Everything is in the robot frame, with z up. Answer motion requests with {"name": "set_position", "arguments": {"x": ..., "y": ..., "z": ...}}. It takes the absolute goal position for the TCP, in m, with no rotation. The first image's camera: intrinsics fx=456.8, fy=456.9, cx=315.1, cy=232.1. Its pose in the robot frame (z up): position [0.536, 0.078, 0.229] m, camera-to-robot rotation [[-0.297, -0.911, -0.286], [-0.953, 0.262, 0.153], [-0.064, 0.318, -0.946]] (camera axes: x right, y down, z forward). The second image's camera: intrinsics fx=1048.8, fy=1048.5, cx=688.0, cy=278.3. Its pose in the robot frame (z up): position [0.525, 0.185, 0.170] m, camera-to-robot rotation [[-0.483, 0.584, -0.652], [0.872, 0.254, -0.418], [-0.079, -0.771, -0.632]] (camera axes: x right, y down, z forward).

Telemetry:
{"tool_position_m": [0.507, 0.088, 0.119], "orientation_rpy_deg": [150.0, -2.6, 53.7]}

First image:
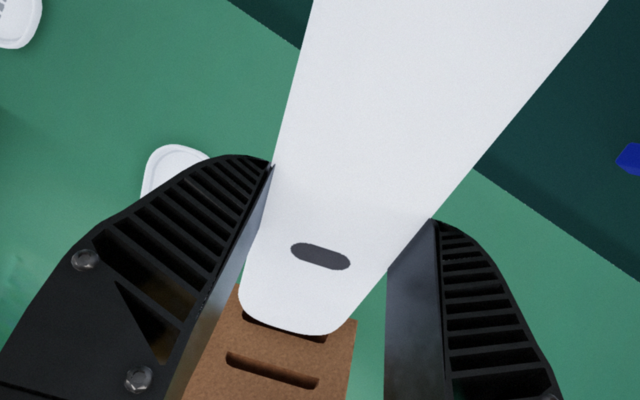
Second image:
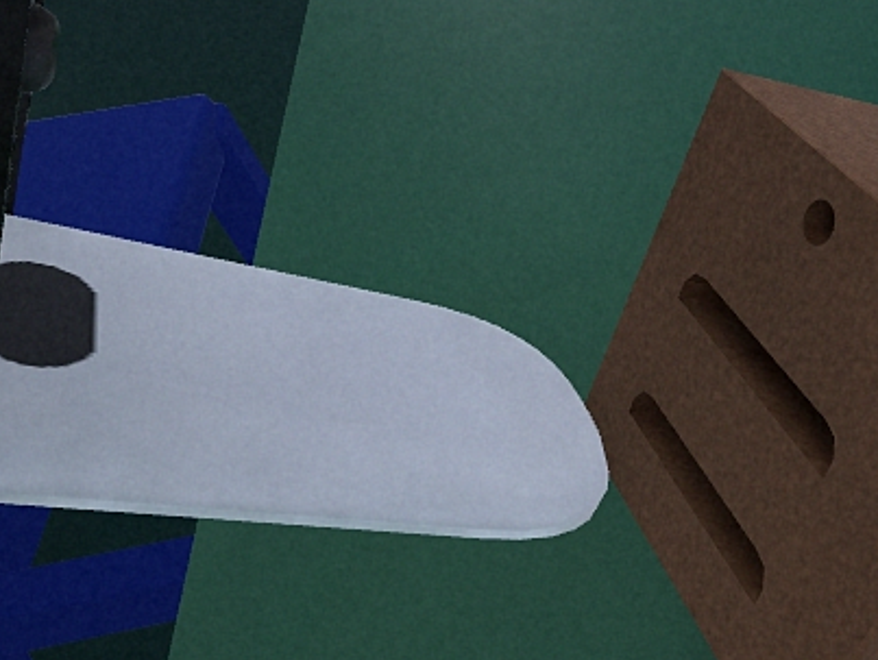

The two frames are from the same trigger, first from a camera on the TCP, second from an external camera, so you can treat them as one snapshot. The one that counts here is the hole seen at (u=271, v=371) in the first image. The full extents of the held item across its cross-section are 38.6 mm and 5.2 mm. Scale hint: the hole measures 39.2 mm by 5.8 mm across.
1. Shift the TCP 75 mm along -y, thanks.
{"name": "set_position", "arguments": {"x": 0.507, "y": 0.013, "z": 0.119}}
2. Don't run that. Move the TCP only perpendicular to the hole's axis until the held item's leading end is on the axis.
{"name": "set_position", "arguments": {"x": 0.502, "y": 0.089, "z": 0.127}}
